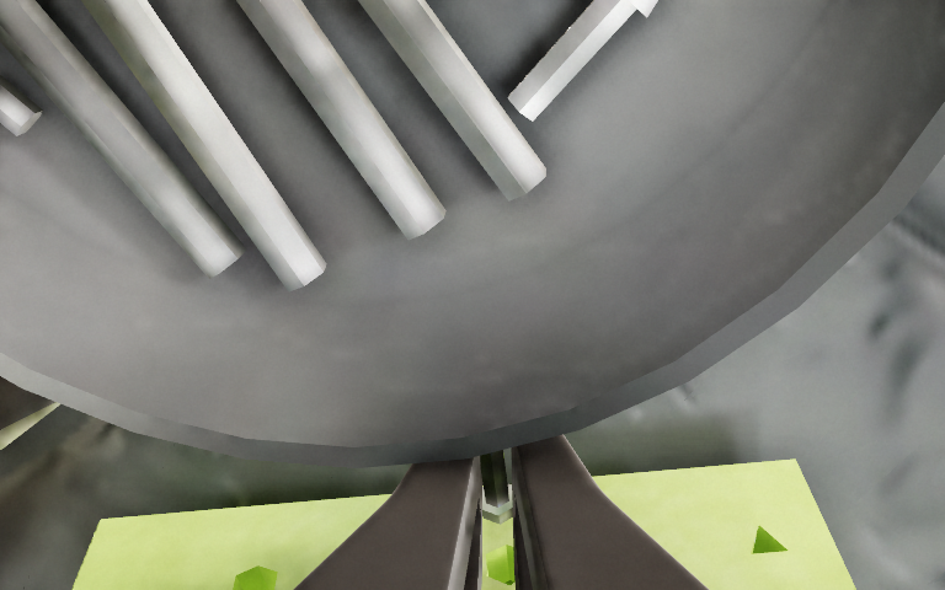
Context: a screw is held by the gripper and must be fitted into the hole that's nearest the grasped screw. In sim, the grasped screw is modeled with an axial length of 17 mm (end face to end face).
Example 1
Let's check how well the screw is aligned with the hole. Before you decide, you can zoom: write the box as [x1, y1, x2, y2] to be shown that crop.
[390, 380, 600, 590]
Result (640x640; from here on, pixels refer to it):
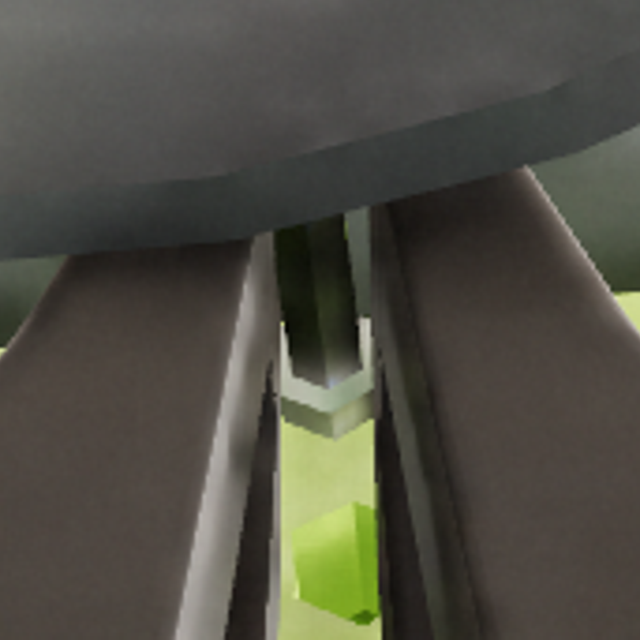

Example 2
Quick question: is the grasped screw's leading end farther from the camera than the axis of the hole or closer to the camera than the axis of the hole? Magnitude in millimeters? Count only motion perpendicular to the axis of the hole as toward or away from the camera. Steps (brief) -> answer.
Leading end at (331, 395), hole at (358, 562)
Gap along the axis ≈ 9.8 mm
Pushed straight in, it lands at (344, 512)
Its miss has a component of 51.6 px farther from the camera
Scale that way ≈ 17.06 px/mm
Offset = 51.6 / 17.06 = 3.0 mm
So: farther, 3.0 mm

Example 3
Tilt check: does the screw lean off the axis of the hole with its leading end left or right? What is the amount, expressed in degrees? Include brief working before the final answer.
Leading end at (331, 395)
10 mm back along its center line: (312, 260)
If it were straight, that would be at (316, 262)
The difference has a component of 4.0 px left
At about 21.35 px/mm, that's 4.0 / 21.35 = 0.2 mm
Its back end leans asin(0.2 / 10) = 1° that way, so its leading end points right
So: right, 1°

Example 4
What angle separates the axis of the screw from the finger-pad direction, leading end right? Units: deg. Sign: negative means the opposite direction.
5

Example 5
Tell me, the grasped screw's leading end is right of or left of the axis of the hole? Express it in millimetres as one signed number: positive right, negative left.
-0.4

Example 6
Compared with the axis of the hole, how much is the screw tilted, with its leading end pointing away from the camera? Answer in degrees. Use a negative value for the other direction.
-1

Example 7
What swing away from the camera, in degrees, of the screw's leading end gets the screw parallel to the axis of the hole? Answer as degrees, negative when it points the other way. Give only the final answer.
1

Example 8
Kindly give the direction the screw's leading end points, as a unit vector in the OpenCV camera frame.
[0.11, 0.79, 0.60]
